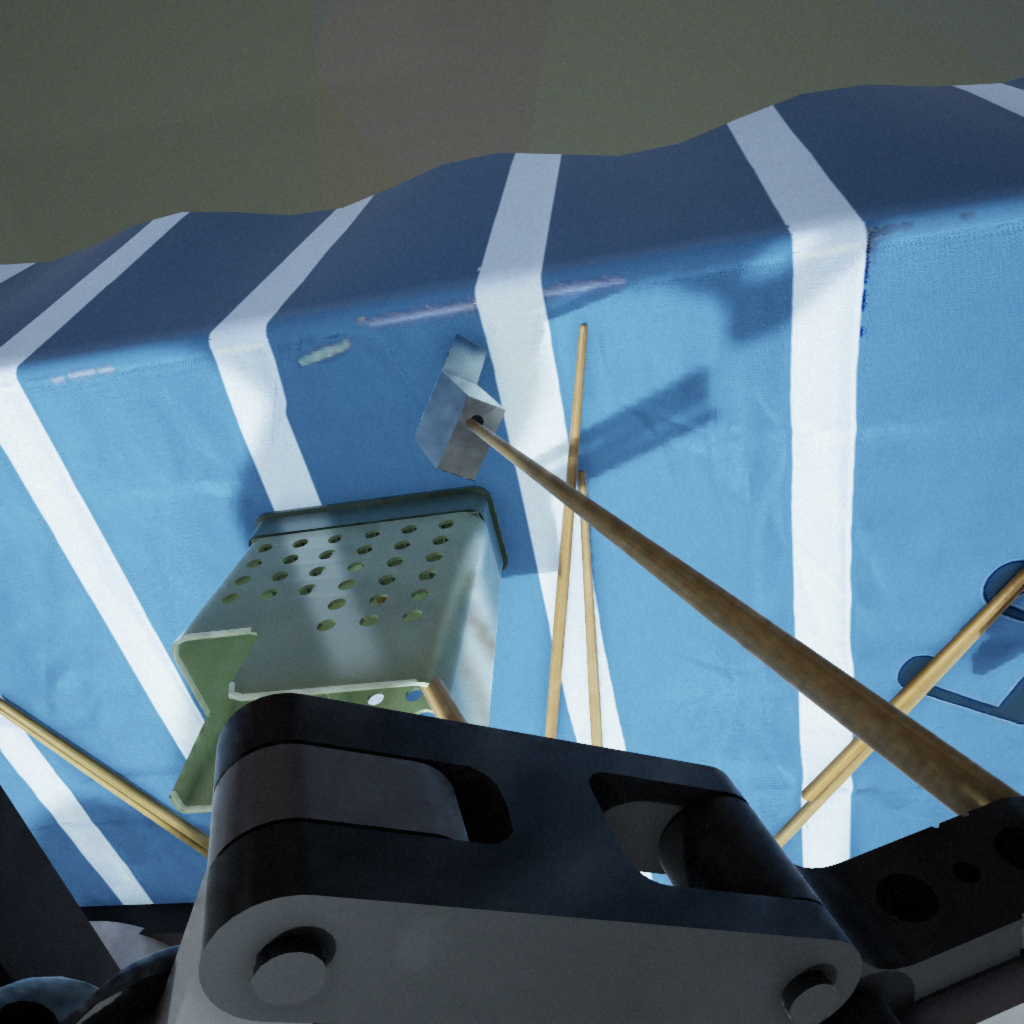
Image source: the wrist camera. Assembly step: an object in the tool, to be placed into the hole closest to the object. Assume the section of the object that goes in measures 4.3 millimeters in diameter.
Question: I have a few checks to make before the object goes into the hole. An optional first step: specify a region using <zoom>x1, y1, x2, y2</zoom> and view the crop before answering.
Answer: <zoom>420, 370, 520, 470</zoom>
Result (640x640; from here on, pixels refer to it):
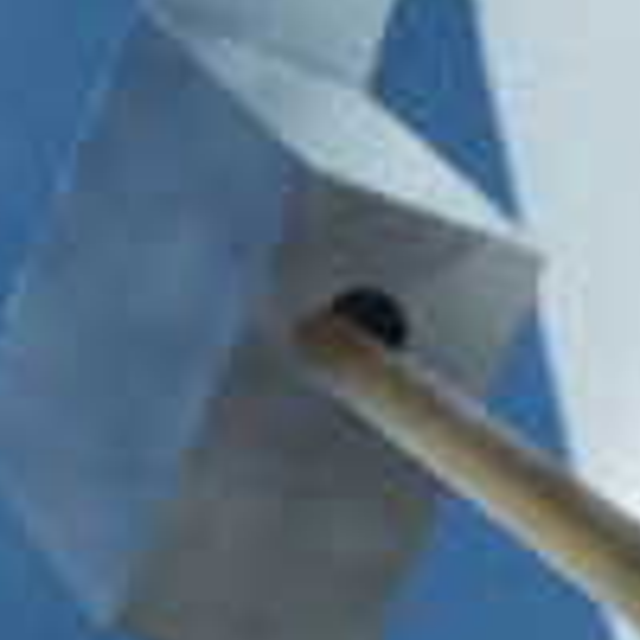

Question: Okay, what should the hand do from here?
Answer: Swing the object's rear end 2° left and 3° down in the image, pivoting on its leading end. Shift the object 4.0 mm right and 1.4 mm down in the image. Then push it straight in.

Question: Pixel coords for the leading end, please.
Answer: (310, 331)

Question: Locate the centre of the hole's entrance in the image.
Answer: (361, 335)

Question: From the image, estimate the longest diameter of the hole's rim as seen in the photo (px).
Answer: 98

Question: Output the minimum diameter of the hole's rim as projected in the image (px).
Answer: 88

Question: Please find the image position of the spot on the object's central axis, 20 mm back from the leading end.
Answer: (428, 418)

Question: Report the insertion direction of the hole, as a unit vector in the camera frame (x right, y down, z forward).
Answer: [-0.34, -0.40, 0.85]

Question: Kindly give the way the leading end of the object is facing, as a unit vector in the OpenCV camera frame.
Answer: [-0.38, -0.34, 0.86]

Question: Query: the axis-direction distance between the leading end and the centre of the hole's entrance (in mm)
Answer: 2.4

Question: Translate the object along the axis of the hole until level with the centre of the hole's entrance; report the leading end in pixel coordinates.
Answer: (298, 319)

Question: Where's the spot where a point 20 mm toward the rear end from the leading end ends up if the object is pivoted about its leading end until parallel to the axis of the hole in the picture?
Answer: (415, 439)
